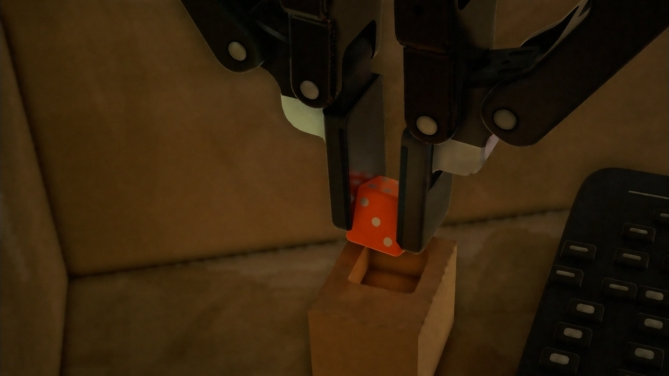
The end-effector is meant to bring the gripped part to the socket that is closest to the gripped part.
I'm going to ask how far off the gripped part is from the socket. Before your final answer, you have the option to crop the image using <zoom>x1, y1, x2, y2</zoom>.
<zoom>310, 170, 480, 340</zoom>
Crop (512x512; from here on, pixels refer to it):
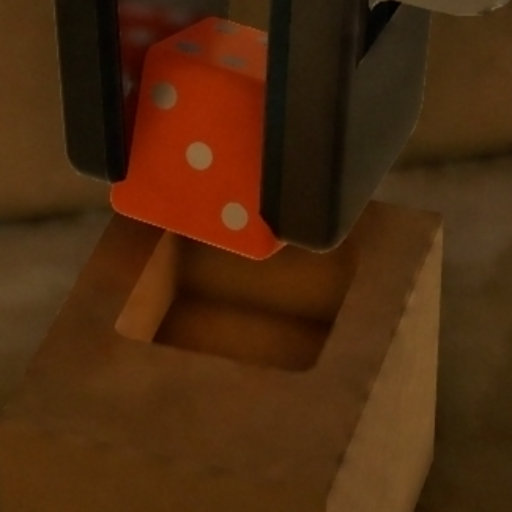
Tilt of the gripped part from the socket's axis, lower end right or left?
left
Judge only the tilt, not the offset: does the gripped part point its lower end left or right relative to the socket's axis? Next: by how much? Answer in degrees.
left, 11°
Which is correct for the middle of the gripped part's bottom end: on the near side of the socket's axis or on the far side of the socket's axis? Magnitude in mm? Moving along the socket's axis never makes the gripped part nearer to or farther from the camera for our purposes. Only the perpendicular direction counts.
far side, 4.9 mm
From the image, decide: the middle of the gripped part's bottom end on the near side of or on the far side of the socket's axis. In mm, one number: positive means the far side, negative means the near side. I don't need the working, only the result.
4.9
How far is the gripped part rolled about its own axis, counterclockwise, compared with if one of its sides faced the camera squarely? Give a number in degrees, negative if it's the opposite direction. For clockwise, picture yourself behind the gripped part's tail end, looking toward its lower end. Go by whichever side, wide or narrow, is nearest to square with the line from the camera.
-19
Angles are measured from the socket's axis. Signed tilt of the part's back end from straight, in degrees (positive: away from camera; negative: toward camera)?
+17°
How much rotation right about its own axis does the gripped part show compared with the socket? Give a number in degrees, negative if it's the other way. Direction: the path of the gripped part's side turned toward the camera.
-7
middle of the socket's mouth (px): (240, 290)
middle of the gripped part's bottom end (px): (217, 217)
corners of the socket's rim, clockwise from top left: (175, 211), (367, 248), (310, 375), (109, 334)
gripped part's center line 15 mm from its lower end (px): (250, 54)
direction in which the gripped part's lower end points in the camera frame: [-0.17, 0.94, 0.30]
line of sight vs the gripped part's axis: 70°
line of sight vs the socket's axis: 50°
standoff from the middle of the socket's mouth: 4.1 mm
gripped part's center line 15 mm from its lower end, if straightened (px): (215, 75)
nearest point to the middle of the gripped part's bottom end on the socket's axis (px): (240, 252)
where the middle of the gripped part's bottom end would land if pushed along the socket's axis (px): (218, 254)
